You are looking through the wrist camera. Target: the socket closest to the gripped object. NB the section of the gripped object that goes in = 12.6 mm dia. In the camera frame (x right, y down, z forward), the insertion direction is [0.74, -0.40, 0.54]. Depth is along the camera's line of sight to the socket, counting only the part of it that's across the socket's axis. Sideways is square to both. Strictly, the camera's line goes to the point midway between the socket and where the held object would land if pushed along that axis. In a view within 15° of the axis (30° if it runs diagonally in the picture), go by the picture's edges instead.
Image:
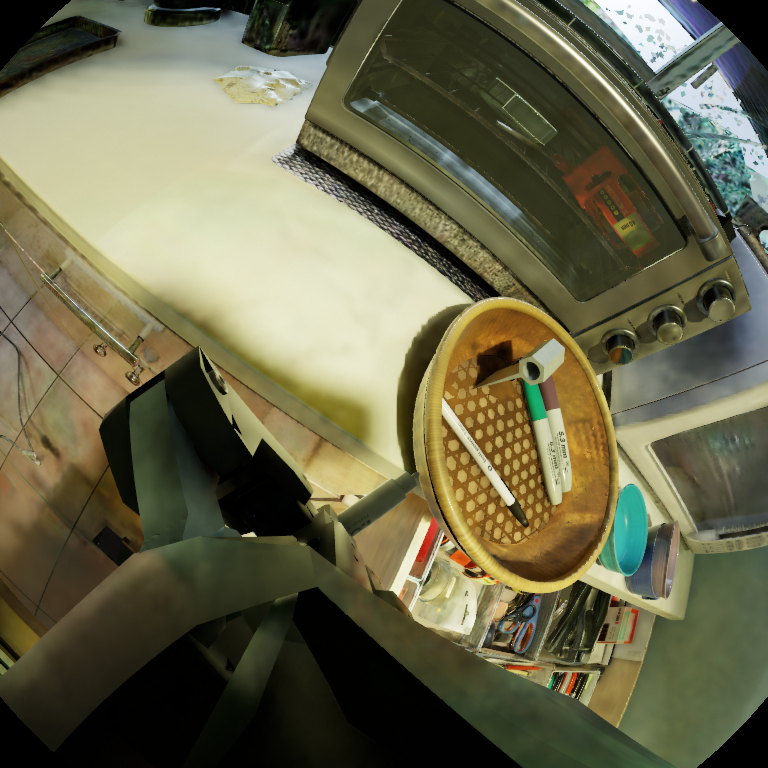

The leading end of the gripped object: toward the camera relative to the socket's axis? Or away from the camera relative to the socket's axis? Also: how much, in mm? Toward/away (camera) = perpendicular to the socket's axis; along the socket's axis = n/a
toward, 6 mm
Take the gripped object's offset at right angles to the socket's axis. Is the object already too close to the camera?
Yes
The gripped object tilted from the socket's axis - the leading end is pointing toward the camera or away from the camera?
toward
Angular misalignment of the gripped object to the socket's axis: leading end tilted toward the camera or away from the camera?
toward
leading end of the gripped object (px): [419, 472]
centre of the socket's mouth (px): [531, 371]
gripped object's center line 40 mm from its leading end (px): [350, 521]
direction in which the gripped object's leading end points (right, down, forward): [0.79, -0.45, 0.41]
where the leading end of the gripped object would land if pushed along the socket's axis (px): [539, 371]
